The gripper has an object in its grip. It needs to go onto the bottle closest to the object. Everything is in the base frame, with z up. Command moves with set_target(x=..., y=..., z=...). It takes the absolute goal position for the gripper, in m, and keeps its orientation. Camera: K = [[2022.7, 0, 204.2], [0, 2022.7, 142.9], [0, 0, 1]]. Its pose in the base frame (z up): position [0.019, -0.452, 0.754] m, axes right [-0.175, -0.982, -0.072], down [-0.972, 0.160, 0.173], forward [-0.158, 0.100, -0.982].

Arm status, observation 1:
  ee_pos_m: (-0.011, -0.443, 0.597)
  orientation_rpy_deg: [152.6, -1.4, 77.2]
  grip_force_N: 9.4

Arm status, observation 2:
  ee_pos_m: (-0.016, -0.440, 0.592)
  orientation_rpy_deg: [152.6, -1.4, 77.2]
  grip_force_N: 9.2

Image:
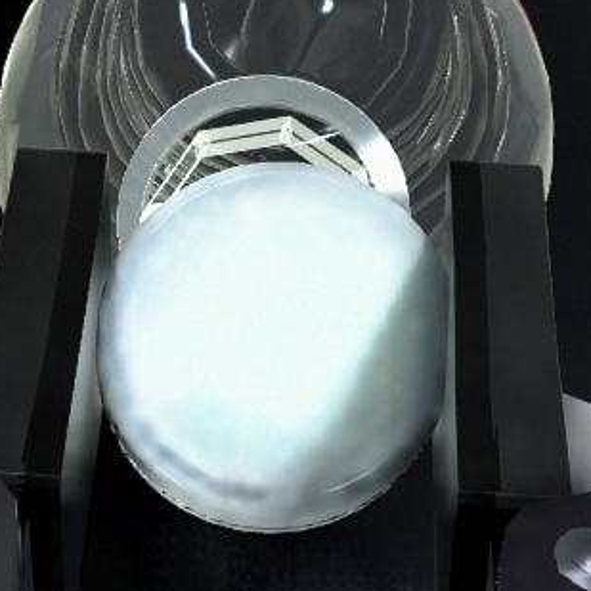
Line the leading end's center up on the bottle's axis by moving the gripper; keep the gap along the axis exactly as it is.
set_target(x=-0.013, y=-0.438, z=0.592)
